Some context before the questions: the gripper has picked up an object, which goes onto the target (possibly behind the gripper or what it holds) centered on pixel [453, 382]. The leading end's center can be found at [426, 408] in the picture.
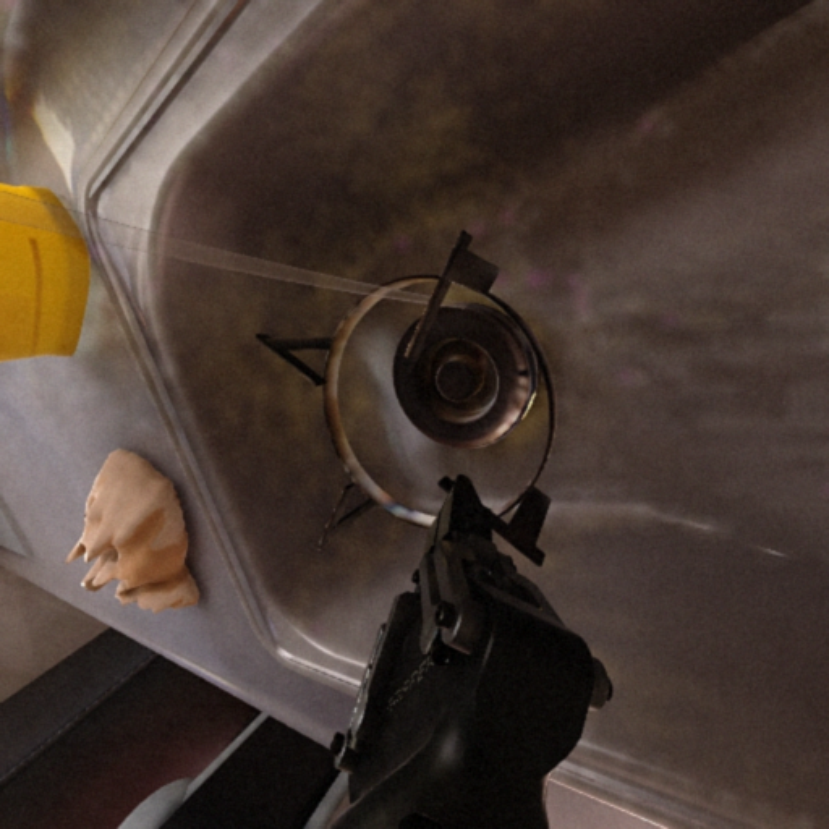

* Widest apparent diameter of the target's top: 116 px
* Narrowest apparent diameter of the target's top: 105 px
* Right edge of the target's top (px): [512, 389]
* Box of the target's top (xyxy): [403, 323, 511, 436]
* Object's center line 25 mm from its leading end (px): [409, 415]
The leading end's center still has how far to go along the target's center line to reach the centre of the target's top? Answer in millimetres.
Hard to tell from this far: about 57 to 91 mm. A closer look would help.
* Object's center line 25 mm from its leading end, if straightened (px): [410, 418]
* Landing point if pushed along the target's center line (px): [462, 384]
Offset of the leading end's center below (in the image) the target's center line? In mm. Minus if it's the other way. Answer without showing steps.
1.1
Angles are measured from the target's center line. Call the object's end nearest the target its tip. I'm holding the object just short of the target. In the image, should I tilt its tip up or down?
Up
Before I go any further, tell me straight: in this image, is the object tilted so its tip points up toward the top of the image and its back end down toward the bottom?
No
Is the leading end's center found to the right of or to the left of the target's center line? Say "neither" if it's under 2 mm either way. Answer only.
Right
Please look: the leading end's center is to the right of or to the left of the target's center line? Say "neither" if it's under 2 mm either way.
Right
